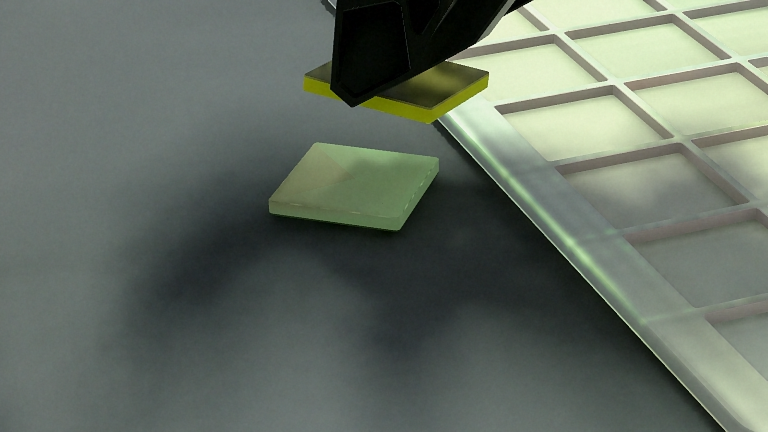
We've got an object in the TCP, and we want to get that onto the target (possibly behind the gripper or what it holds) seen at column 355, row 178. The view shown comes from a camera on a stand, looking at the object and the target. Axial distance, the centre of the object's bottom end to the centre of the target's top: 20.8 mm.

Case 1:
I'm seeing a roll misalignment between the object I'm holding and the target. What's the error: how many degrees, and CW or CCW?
9° CW
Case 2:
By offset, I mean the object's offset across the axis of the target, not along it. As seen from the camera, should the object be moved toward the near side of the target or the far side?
far
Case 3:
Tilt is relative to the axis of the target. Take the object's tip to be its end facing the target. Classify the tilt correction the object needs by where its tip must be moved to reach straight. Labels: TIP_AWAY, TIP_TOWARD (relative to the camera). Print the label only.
TIP_AWAY
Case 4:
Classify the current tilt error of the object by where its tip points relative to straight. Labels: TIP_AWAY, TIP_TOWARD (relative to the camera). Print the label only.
TIP_TOWARD
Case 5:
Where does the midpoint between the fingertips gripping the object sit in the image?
[383, 80]
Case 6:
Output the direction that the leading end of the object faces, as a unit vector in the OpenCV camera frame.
[-0.10, 0.92, 0.39]
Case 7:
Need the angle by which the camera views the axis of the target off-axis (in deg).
63°
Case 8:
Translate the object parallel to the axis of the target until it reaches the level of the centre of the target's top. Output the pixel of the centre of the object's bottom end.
[398, 186]
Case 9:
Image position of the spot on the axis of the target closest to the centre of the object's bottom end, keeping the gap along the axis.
[351, 81]
